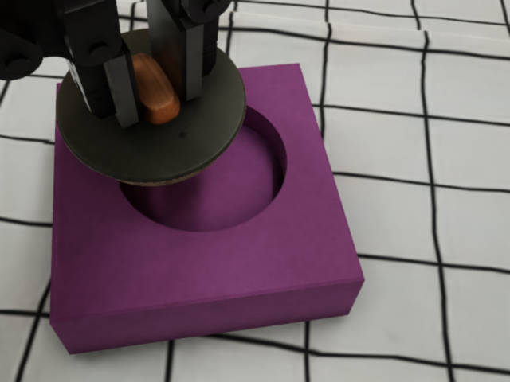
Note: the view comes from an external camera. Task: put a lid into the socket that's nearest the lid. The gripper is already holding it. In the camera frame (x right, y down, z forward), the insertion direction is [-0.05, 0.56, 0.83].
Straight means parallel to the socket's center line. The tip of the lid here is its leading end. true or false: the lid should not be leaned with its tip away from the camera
true
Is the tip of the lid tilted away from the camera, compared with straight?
Yes
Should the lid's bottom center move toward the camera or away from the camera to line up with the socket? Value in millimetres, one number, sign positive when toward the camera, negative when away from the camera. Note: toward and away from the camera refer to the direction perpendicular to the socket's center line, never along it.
5.6
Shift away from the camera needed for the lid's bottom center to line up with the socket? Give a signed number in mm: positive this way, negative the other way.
-5.6
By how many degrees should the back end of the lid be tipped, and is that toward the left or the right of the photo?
2°, toward the right.
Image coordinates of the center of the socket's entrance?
(201, 157)
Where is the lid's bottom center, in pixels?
(156, 119)
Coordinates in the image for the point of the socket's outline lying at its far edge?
(194, 95)
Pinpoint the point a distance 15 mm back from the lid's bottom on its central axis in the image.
(150, 91)
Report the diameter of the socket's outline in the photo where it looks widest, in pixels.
172
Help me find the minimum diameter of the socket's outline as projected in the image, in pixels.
136
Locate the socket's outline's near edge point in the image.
(210, 231)
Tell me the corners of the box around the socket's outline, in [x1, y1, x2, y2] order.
[114, 95, 286, 231]
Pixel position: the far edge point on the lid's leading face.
(151, 58)
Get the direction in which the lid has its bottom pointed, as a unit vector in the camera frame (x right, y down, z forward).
[-0.03, 0.47, 0.88]
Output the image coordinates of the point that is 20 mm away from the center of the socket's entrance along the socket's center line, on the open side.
(200, 120)
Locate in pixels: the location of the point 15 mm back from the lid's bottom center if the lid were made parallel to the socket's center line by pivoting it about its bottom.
(151, 87)
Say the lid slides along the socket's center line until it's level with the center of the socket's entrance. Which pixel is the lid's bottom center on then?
(160, 148)
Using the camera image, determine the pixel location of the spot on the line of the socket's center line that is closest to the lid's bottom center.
(200, 128)
